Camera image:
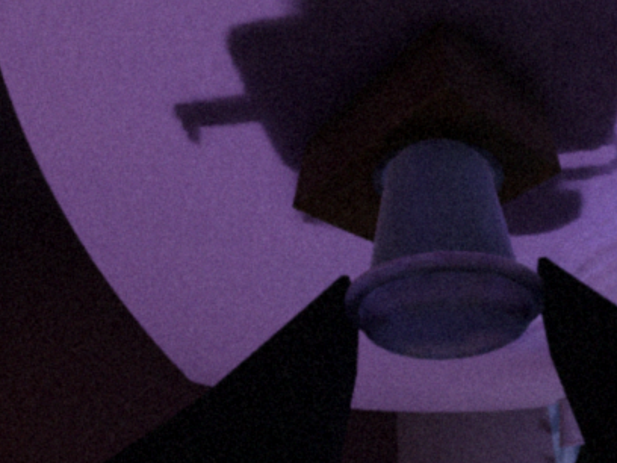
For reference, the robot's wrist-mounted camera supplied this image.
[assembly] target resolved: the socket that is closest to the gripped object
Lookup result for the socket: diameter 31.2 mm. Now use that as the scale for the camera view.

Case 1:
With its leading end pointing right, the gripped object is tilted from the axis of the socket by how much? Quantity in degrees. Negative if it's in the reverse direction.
-1

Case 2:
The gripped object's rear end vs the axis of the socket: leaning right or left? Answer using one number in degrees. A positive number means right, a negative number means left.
1

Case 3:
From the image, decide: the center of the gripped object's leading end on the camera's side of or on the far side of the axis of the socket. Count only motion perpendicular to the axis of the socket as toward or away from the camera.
Camera's side

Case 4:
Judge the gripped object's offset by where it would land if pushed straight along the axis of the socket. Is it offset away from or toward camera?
Toward

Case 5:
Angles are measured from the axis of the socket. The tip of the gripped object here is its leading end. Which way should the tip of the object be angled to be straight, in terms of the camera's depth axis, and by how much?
Toward the camera, 7°

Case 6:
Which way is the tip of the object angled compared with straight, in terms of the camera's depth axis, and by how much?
Away from the camera, 7°
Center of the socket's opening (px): [438, 182]
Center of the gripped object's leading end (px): [438, 173]
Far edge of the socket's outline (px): [439, 212]
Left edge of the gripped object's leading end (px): [388, 175]
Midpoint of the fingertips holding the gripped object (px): [444, 279]
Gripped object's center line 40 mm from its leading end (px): [447, 328]
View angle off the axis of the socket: 54°
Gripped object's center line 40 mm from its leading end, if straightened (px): [445, 336]
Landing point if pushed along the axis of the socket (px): [437, 155]
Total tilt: 7°
